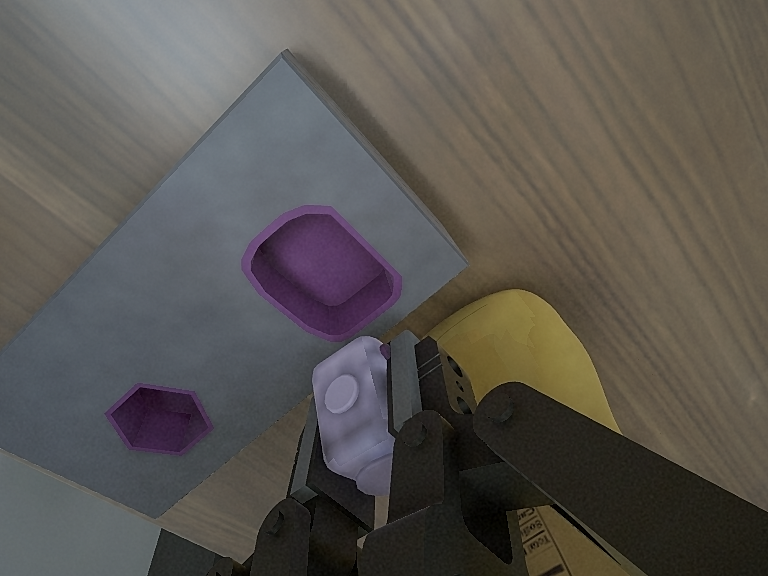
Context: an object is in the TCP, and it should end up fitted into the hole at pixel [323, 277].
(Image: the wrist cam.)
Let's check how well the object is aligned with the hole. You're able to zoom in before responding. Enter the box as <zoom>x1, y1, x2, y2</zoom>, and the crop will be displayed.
<zoom>210, 70, 600, 460</zoom>
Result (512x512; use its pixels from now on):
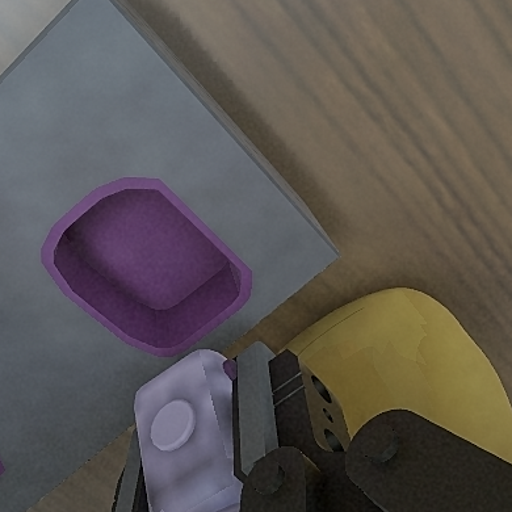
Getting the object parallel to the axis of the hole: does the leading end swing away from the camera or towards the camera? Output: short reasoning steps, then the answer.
Leading end at (210,391)
20 mm back along its center line: (228,468)
If it were straight, that would be at (221,454)
The difference has a component of 16.7 px away from the camera
At about 3.67 px/mm, that's 16.7 / 3.67 = 4.6 mm
Its tail end leans asin(4.6 / 20) = 13° that way, so its leading end points towards the camera
=> Away
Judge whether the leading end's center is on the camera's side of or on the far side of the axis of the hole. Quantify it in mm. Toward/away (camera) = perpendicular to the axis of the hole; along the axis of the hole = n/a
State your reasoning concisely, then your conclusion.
Leading end at (210,391), hole at (148,272)
Gap along the axis ≈ 13.6 mm
Pushed straight in, it lands at (203,356)
Its miss has a component of 90.5 px away from the camera
Scale that way ≈ 3.63 px/mm
Offset = 90.5 / 3.63 = 24.9 mm
=> Far side, 24.9 mm
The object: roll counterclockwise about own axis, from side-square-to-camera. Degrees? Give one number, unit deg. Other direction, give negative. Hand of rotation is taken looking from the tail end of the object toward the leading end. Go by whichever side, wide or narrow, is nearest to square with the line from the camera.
31
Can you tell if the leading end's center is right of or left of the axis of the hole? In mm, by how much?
Right, 10.2 mm
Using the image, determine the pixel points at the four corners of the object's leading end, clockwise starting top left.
(131,388), (200,338), (281,394), (217,436)
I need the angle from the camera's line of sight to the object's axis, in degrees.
52°
